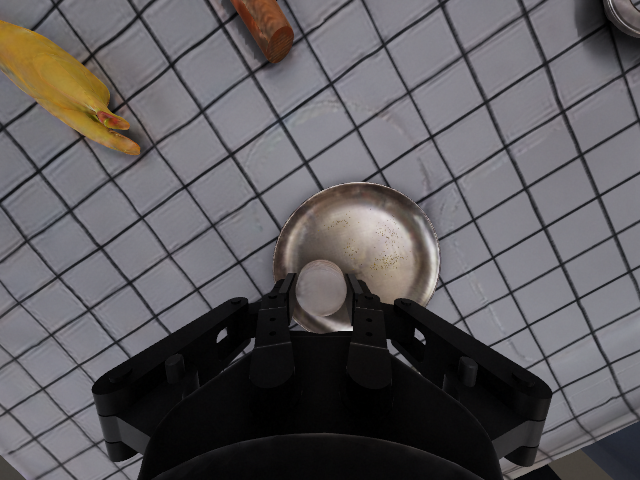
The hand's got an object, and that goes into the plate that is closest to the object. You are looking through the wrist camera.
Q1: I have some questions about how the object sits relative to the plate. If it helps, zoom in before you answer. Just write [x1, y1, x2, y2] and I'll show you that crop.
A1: [120, 120, 470, 470]
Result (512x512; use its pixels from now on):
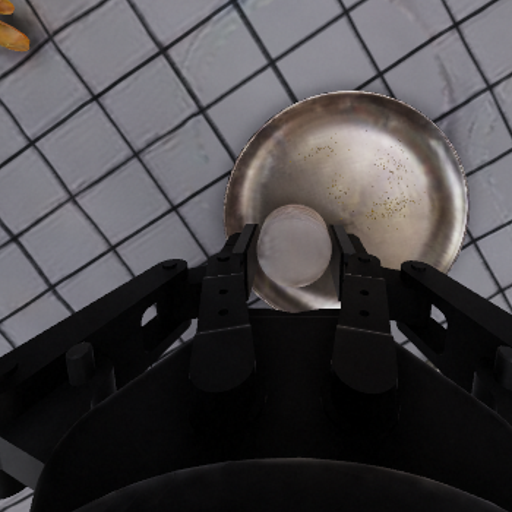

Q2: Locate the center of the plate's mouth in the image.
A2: [347, 217]

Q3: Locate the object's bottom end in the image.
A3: [294, 237]

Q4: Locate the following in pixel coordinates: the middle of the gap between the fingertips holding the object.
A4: [293, 245]

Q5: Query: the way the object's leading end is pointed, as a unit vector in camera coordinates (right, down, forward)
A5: [0.01, -0.19, 0.98]

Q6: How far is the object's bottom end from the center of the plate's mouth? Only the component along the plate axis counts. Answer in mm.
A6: 3.2 mm

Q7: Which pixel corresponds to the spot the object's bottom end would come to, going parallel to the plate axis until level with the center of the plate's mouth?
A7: [294, 235]

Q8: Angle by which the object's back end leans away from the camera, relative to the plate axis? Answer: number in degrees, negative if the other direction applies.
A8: +2

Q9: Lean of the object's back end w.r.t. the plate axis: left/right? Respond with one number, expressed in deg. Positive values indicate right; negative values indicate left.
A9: -1

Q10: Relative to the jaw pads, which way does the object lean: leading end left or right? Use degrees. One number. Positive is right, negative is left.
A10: 0
